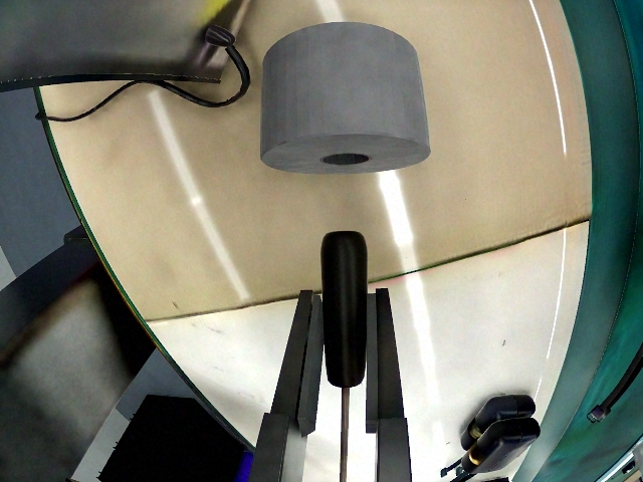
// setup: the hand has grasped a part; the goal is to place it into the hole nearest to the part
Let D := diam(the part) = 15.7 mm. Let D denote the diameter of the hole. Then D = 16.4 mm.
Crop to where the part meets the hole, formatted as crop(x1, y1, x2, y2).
crop(170, 40, 520, 390)
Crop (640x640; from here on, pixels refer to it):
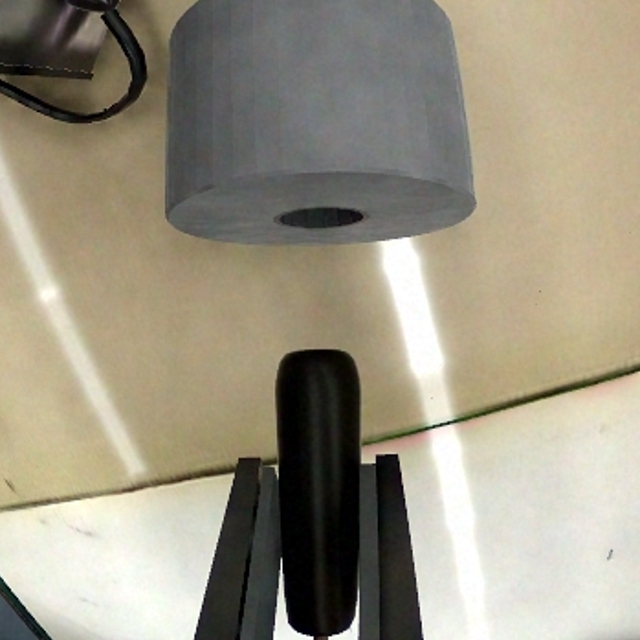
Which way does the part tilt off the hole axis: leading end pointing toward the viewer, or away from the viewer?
away
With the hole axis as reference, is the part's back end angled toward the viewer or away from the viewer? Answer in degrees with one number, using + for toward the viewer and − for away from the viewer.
5
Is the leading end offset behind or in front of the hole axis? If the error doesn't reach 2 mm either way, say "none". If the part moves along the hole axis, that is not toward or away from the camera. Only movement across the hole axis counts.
in front
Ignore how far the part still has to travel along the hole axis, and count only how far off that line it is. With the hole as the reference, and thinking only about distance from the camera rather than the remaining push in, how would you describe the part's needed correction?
Further from the camera
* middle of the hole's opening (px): [321, 218]
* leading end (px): [316, 350]
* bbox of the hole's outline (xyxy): [279, 208, 364, 227]
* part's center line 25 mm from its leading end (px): [319, 486]
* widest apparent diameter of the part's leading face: 73 px
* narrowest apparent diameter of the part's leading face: 5 px
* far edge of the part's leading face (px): [317, 353]
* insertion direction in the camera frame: [-0.03, -1.00, -0.04]
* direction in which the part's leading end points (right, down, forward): [-0.02, -1.00, 0.04]
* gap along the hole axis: 2.6 cm
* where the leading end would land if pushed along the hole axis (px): [311, 212]
